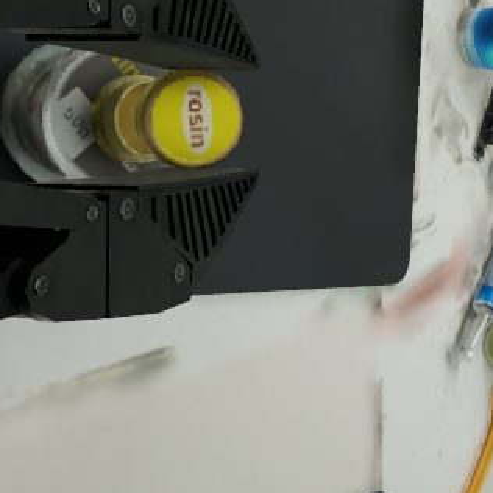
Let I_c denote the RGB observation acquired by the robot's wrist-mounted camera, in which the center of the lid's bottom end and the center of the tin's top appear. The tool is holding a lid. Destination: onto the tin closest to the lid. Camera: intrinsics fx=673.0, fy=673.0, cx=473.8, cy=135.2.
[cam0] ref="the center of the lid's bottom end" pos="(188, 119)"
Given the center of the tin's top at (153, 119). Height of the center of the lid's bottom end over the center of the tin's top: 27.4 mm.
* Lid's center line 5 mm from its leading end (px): (193, 118)
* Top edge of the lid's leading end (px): (188, 70)
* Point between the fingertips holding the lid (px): (214, 119)
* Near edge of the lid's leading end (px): (134, 118)
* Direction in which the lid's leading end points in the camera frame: [-0.64, -0.01, 0.77]
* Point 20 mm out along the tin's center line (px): (190, 119)
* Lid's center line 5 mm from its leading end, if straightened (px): (198, 119)
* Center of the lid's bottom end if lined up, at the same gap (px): (205, 119)
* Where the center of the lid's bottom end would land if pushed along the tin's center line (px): (135, 118)
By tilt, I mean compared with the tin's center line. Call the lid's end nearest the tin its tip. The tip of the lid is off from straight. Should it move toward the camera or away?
toward
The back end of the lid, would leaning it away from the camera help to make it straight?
Yes
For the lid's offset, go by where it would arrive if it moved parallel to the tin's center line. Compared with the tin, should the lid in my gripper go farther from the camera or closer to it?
It should go farther from the camera.
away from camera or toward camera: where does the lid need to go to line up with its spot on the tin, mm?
away from camera, 6.2 mm
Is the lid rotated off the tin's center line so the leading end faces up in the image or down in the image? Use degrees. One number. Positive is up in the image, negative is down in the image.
-1
